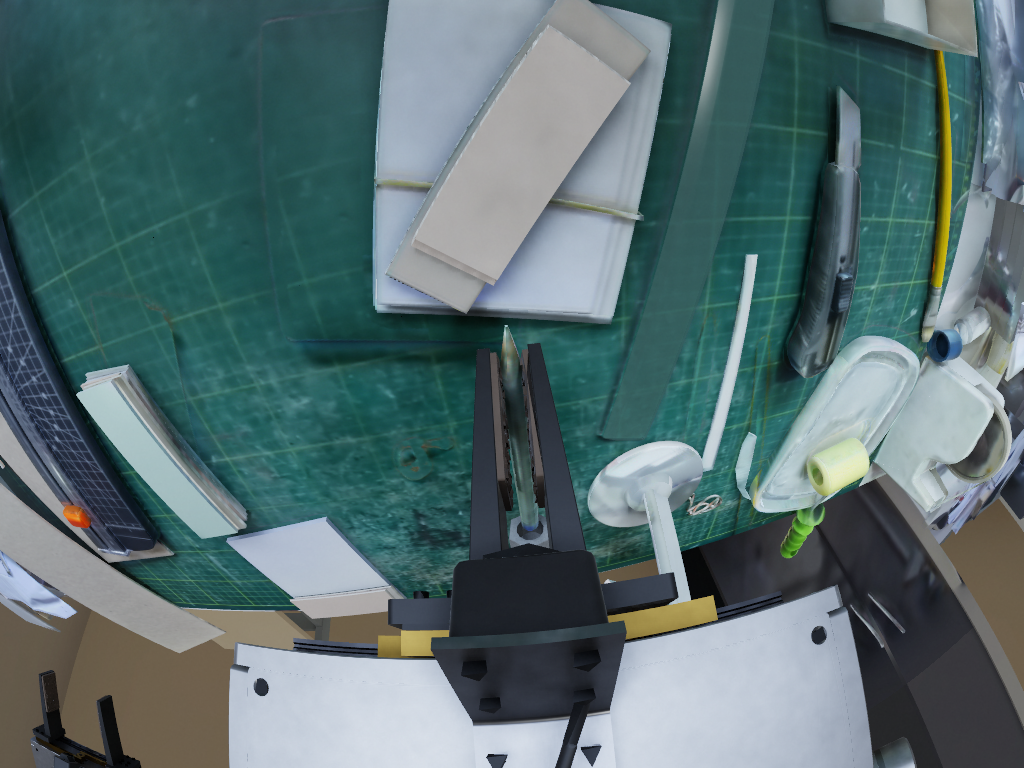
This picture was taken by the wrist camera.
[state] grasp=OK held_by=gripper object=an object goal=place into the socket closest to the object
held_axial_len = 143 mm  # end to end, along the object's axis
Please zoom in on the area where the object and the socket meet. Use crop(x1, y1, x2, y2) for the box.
crop(470, 450, 570, 550)
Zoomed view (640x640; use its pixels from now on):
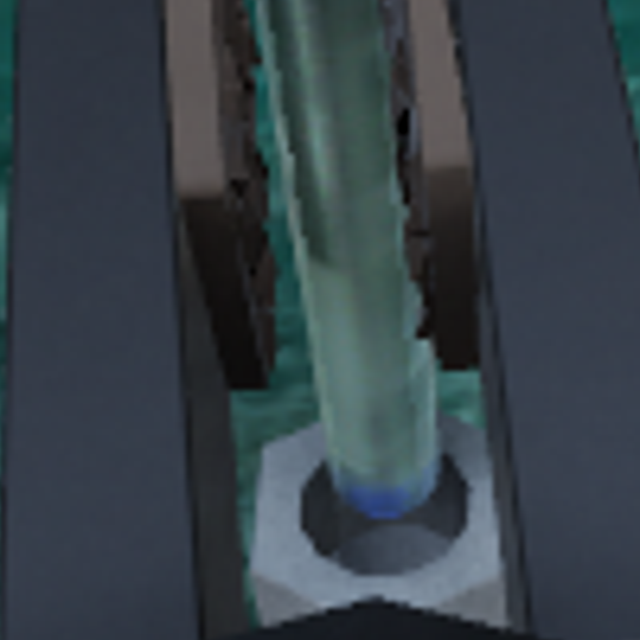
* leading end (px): [385, 475]
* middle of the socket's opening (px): [384, 505]
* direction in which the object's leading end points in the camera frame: [0.08, 0.67, 0.74]
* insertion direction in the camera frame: [0.11, 0.80, 0.60]
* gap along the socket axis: 1.2 mm
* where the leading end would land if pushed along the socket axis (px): [386, 482]
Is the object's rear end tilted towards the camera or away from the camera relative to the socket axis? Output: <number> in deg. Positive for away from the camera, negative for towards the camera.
-10.7
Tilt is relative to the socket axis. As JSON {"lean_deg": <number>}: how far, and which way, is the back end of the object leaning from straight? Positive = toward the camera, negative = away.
{"lean_deg": 10.7}
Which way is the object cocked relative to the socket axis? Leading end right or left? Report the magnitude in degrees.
0.2° left
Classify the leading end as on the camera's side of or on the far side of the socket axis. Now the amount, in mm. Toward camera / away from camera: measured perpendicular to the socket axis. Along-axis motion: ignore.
2.5 mm to the far side
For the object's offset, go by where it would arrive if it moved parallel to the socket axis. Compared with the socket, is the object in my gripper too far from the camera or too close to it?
It's too far from the camera.
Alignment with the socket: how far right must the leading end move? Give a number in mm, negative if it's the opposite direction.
-0.4
